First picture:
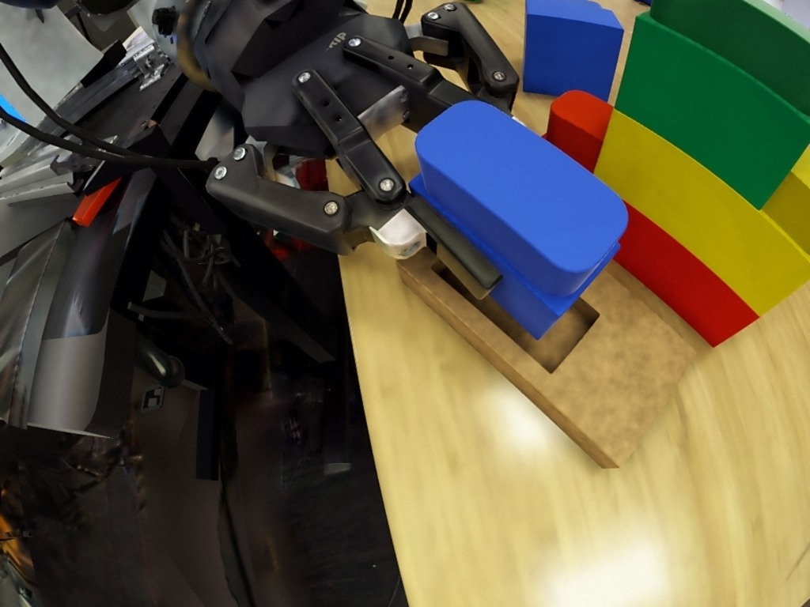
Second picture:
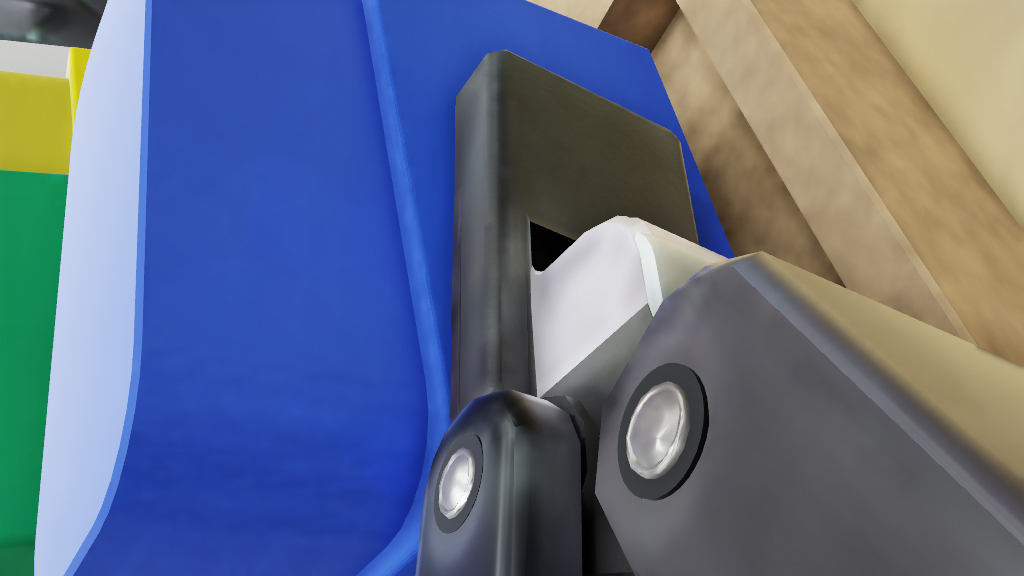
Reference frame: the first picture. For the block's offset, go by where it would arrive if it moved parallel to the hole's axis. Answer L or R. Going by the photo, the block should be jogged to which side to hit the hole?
R
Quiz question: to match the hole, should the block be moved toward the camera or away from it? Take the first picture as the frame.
Toward it
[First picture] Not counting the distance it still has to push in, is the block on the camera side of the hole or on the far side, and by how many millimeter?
On the far side, 9.8 mm.
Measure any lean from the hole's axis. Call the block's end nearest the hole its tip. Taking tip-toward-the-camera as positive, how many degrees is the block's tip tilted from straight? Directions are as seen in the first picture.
-9 degrees
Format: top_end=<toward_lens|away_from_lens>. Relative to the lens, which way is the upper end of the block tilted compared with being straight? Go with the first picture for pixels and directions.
top_end=toward_lens
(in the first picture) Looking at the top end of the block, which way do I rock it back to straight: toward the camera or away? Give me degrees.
Away from the camera, 9°
